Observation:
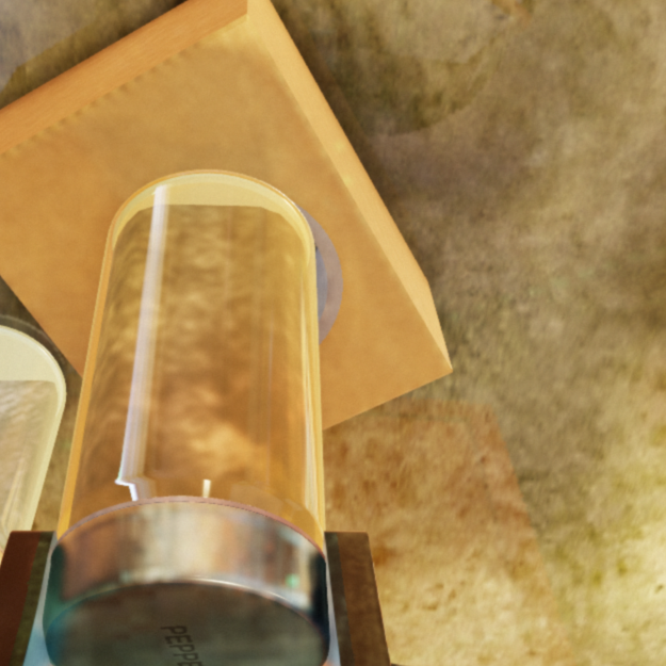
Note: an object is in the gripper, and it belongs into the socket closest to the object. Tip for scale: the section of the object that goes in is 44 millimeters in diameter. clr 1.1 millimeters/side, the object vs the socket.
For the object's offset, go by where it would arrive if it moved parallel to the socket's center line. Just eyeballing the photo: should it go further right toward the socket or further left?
It should go further right.
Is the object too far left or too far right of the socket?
left
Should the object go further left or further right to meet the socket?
right
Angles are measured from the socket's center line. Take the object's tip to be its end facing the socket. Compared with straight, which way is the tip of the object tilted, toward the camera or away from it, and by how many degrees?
Toward the camera, 15°
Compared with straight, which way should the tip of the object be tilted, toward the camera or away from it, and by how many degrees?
Away from the camera, 15°
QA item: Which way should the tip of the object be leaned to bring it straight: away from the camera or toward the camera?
The tip should be leaned 15° away from the camera.
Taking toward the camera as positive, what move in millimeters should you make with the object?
-17.7 mm
